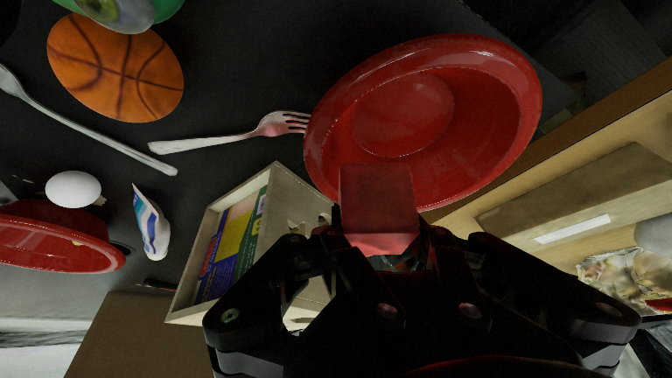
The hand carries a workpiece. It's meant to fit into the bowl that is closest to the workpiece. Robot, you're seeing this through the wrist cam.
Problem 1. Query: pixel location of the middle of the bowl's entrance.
[413, 160]
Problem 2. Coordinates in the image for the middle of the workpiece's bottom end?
[369, 181]
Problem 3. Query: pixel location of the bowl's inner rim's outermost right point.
[518, 134]
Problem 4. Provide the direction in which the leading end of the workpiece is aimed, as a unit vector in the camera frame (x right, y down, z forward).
[-0.02, -0.86, 0.51]
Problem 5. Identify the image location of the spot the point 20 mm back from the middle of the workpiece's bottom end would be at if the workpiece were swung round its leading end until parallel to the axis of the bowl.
[372, 204]
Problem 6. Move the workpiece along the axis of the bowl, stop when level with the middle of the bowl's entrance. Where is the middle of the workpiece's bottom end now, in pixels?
[365, 160]
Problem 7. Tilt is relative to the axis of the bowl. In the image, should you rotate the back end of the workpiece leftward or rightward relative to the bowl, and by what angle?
Rightward, 3.0°
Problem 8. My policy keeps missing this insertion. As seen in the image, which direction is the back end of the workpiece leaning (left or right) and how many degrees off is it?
Left, 3.0 degrees
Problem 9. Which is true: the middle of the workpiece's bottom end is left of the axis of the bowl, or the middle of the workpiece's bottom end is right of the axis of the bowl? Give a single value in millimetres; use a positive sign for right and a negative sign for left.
-36.0
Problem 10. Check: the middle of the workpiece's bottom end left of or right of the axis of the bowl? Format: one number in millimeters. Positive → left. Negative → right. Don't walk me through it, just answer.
36.0
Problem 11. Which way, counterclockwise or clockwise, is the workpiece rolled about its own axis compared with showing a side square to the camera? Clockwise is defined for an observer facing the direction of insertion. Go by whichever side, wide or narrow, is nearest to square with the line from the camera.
Clockwise
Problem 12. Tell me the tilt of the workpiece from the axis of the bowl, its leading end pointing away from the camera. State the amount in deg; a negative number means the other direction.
-6.5
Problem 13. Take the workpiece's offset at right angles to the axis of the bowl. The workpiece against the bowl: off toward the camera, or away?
toward the camera
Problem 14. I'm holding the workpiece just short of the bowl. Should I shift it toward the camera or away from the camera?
I should shift it away from the camera.
